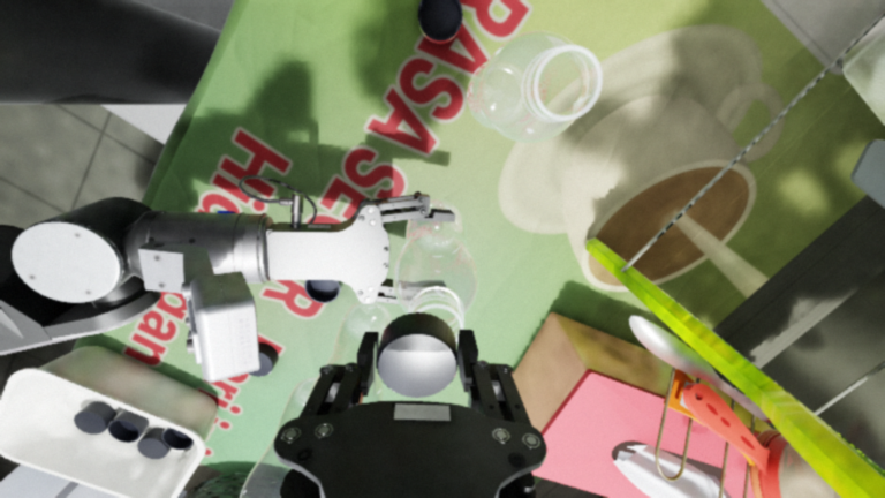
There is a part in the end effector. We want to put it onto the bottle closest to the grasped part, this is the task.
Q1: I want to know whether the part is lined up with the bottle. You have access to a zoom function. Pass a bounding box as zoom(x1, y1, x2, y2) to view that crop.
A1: zoom(330, 240, 480, 390)
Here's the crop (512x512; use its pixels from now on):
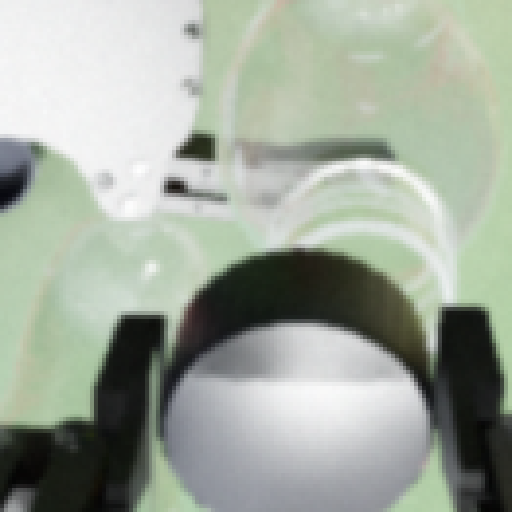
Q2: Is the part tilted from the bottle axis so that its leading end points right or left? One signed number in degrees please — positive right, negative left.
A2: -0.4
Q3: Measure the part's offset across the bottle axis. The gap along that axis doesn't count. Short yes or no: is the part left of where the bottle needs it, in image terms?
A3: Yes
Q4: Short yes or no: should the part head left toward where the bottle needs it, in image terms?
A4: No
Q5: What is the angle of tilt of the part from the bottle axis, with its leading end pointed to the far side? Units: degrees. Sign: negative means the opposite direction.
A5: -0.7
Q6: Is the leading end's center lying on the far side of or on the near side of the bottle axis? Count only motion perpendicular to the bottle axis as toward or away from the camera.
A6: Near side
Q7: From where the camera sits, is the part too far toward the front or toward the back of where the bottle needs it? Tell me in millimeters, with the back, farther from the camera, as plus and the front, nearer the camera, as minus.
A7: -6.1 mm
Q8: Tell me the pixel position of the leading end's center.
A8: (301, 359)
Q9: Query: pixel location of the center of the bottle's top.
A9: (362, 306)
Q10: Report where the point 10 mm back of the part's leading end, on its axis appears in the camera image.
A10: (299, 400)
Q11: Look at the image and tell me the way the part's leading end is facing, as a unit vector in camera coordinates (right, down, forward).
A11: [-0.03, -0.37, 0.93]
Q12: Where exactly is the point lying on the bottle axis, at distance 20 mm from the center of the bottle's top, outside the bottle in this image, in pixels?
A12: (363, 377)
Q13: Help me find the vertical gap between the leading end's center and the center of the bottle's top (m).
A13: 0.0239 m
